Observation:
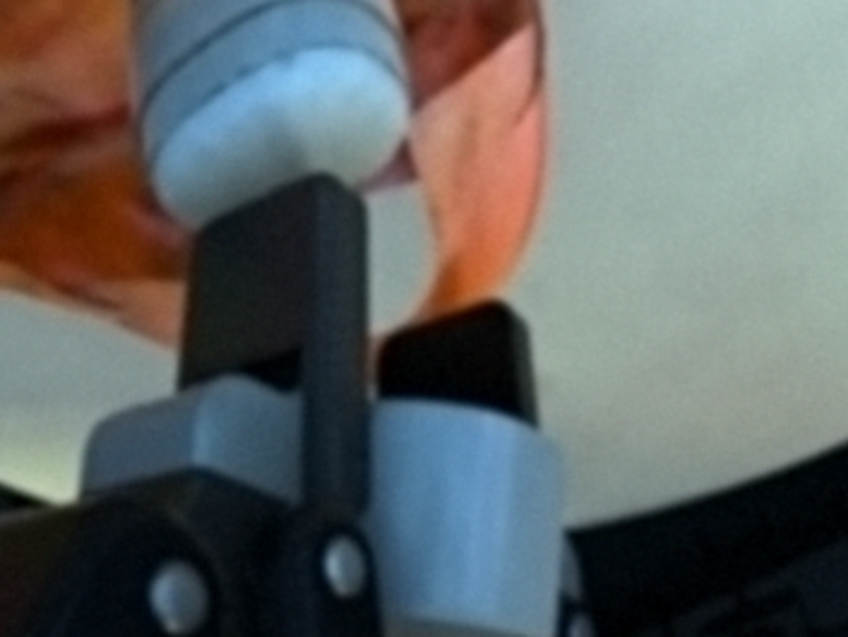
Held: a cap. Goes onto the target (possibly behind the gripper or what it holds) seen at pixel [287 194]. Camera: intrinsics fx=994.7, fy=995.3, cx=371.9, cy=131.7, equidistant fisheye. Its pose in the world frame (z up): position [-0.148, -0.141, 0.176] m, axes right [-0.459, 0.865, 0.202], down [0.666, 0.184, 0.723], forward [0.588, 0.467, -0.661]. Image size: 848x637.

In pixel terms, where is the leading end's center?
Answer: (373, 455)
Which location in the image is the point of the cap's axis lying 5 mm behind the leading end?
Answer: (367, 497)
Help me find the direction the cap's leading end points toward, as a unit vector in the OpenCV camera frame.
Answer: [0.13, -0.80, 0.58]
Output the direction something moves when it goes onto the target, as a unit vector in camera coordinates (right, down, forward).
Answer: [-0.20, -0.72, 0.66]
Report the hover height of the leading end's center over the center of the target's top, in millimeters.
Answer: 40.7 mm
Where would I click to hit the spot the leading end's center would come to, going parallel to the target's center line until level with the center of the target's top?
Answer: (312, 183)
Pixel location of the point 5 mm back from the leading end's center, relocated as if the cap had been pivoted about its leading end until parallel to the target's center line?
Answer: (382, 495)
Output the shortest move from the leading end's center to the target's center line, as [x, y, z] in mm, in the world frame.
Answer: [3.0, -2.3, 0.0]
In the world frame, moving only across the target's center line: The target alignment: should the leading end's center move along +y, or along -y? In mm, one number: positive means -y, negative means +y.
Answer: 2.3
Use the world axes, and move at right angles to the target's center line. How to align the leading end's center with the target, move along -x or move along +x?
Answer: +x
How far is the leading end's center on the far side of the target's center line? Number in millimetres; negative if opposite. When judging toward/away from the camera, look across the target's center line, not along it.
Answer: -1.3
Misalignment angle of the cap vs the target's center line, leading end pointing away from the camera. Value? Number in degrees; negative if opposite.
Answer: -5.5
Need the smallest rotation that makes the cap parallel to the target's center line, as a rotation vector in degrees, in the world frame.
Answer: [-14, -15, 0]
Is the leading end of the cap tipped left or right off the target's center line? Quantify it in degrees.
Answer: Right, 19.4 deg
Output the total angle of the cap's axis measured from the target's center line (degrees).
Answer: 20.1 deg
